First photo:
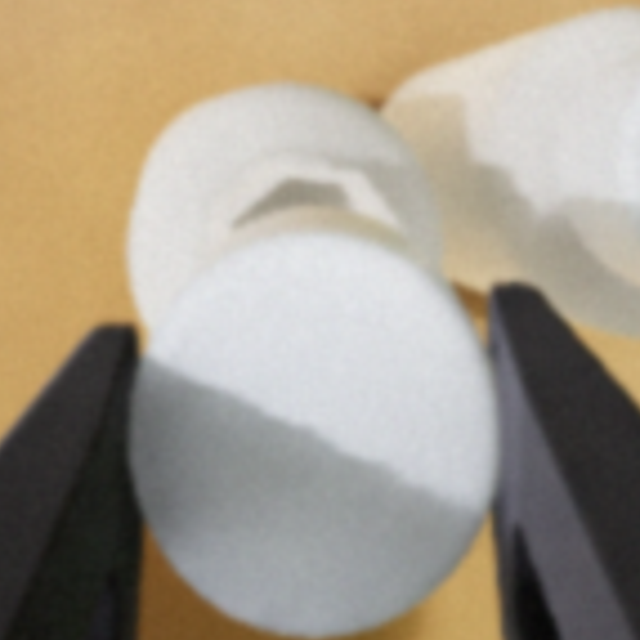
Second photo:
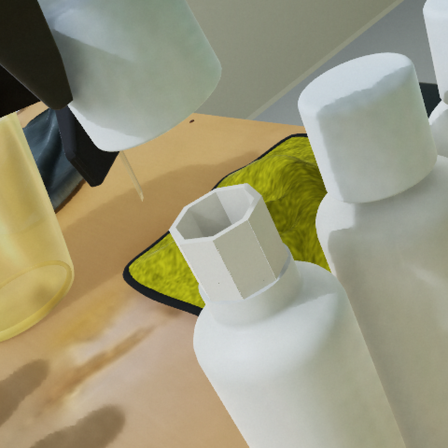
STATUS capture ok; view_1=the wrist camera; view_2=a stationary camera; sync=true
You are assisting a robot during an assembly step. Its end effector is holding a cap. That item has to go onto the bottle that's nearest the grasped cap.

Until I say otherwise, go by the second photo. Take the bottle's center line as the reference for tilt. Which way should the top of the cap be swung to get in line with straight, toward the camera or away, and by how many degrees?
Away from the camera, 2°
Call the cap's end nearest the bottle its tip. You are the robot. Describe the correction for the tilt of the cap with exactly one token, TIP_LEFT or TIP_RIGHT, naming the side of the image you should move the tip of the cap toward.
TIP_LEFT
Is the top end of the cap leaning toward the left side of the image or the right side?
Left side
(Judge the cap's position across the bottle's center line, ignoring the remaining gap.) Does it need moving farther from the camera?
Yes.
